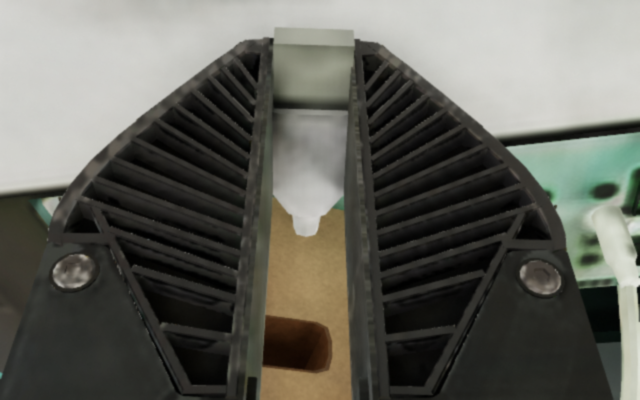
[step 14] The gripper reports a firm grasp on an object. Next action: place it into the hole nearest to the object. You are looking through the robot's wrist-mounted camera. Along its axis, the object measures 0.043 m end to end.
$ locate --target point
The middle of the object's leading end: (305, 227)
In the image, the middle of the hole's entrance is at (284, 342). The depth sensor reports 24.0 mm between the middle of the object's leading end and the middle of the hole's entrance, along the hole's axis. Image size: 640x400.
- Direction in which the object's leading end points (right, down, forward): [-0.04, 0.69, 0.72]
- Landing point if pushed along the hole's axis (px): (280, 295)
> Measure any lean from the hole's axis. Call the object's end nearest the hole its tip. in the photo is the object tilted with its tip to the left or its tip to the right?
right
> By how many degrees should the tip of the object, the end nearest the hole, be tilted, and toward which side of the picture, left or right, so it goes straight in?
12° to the left
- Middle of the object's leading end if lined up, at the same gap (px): (312, 276)
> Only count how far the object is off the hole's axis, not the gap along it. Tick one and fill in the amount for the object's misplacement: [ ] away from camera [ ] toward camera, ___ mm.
Away from camera, 11 mm
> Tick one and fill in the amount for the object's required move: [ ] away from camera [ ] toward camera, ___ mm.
Toward camera, 11 mm
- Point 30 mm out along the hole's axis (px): (320, 257)
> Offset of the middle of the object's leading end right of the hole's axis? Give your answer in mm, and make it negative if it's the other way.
-5
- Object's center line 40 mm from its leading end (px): (313, 53)
